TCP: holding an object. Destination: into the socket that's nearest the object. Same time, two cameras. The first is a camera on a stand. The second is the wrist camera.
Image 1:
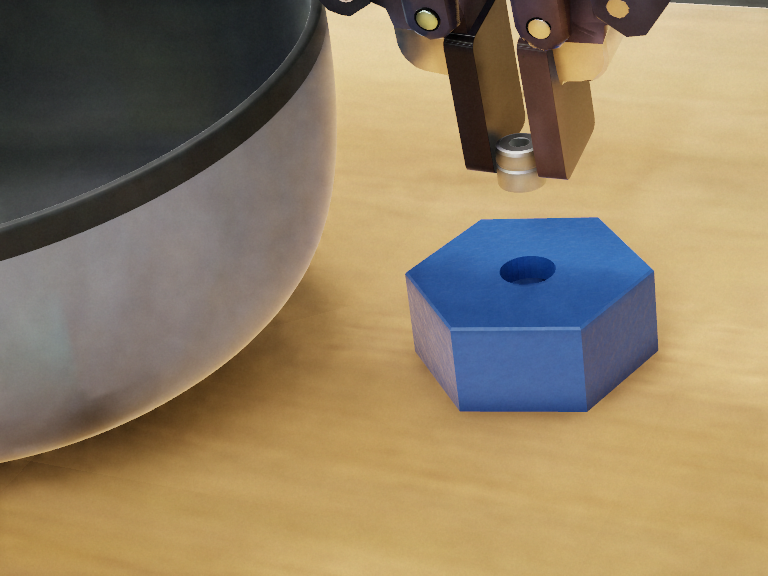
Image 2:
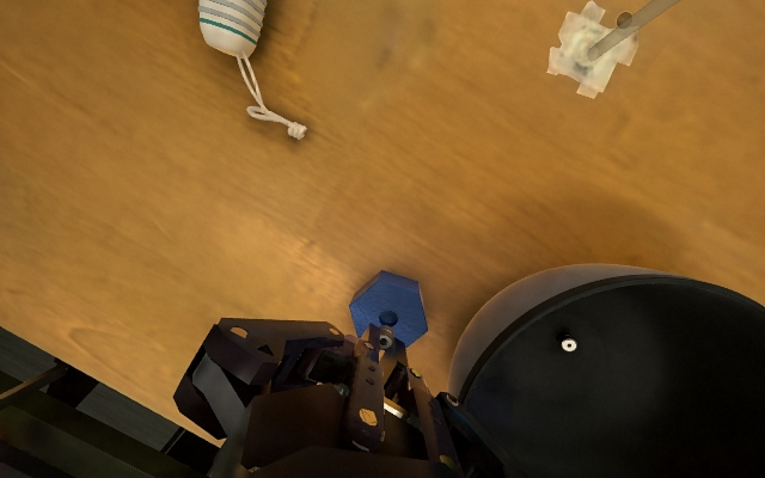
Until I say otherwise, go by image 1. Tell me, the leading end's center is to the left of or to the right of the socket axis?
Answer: Right
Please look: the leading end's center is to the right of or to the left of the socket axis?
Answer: Right
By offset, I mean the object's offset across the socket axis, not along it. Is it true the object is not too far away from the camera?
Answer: Yes
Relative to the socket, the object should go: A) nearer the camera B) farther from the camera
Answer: B
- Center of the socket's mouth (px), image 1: (527, 270)
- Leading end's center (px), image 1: (522, 182)
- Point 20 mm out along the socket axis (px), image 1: (520, 195)
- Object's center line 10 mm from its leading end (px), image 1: (519, 142)
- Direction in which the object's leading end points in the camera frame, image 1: [0.10, 0.86, 0.50]
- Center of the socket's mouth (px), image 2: (388, 318)
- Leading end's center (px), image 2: (385, 333)
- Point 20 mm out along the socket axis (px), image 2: (386, 333)
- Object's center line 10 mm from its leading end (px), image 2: (383, 342)
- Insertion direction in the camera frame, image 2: [0.09, -0.22, 0.97]
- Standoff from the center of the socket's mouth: 25 mm
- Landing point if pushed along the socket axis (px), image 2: (388, 314)
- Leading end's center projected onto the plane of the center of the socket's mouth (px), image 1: (531, 276)
